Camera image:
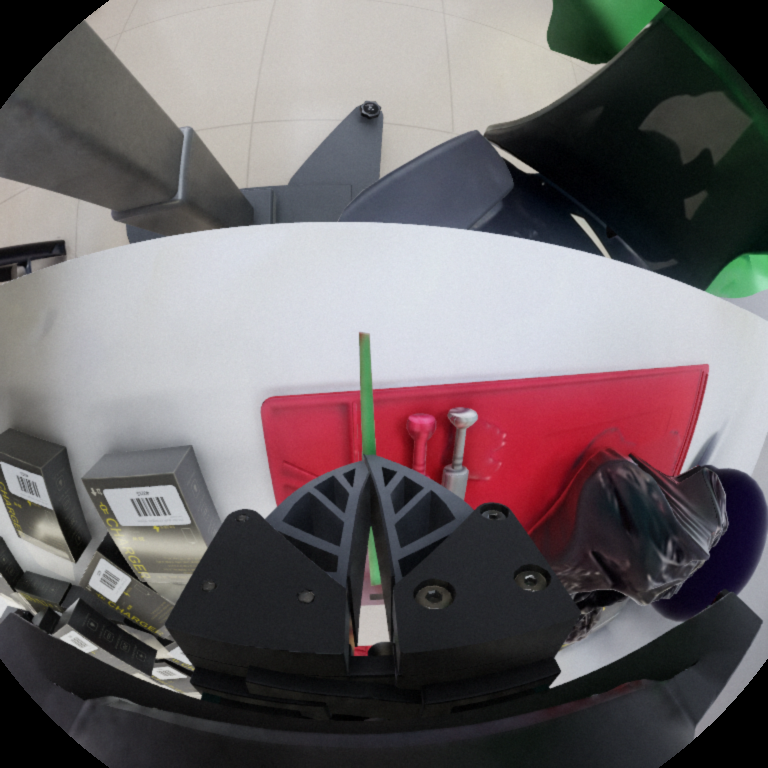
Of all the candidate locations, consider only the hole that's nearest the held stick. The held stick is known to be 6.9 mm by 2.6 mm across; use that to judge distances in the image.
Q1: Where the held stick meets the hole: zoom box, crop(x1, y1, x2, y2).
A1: crop(320, 540, 420, 640)
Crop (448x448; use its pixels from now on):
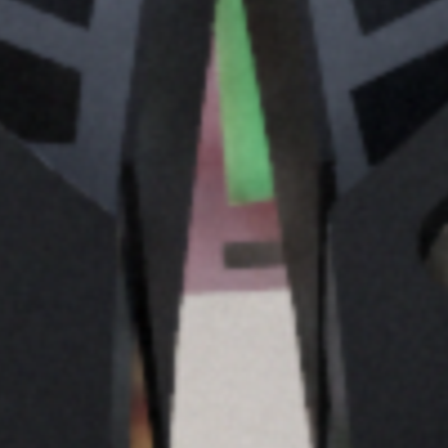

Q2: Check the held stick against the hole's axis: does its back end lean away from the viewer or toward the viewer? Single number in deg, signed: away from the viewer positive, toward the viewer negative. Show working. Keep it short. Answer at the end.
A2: If it were straight, the held stick would be seen about 37° from end-on
It's seen about 35° from end-on
Its back end leans 37 - 35 = 2° toward the viewer, so its leading end points away from the viewer
Answer: -2

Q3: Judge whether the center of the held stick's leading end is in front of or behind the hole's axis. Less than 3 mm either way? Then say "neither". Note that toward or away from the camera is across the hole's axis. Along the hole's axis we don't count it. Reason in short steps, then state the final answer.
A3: Leading end at [255, 199], hole at [258, 254]
Gap along the axis ≈ 2.6 mm
Pushed straight in, it lands at [255, 212]
Its miss has a component of 42.1 px away from the viewer
Scale that way ≈ 6.75 px/mm
Offset = 42.1 / 6.75 = 6.2 mm
Answer: behind
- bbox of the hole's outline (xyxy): [221, 238, 297, 269]
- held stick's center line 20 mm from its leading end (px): [247, 92]
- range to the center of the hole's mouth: 17.3 cm
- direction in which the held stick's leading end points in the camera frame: [0.02, 0.94, 0.33]
